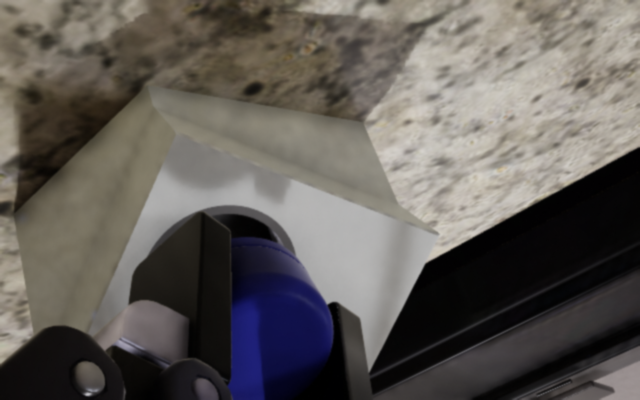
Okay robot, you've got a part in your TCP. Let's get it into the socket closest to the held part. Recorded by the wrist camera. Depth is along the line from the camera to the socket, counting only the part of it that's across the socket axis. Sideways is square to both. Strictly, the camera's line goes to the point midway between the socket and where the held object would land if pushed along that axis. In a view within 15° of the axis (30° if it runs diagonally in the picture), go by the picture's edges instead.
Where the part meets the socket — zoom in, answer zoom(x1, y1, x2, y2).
zoom(150, 150, 400, 400)
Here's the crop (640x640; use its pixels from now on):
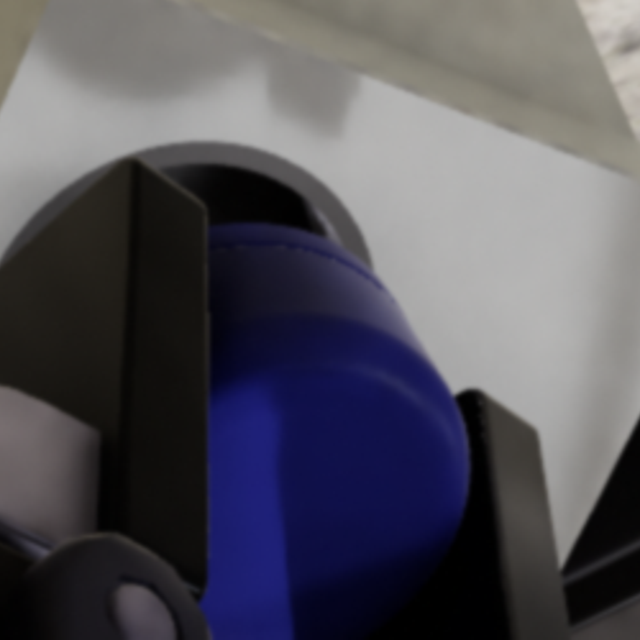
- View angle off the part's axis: 33 deg
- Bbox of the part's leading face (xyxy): [30, 220, 409, 555]
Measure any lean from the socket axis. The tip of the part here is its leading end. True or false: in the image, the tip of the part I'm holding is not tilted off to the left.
True
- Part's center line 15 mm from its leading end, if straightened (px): (286,486)
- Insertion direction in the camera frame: [-0.39, -0.33, 0.86]
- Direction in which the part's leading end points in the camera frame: [-0.32, -0.39, 0.87]
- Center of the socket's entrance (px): (183,335)
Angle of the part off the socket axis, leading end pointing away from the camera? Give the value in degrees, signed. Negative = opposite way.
-1
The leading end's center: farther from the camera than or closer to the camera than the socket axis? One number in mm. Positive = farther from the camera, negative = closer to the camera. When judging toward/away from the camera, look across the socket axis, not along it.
-2.0
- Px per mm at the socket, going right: 11.6
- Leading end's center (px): (226,394)
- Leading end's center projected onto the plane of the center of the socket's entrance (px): (175,316)
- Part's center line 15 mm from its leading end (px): (272,497)
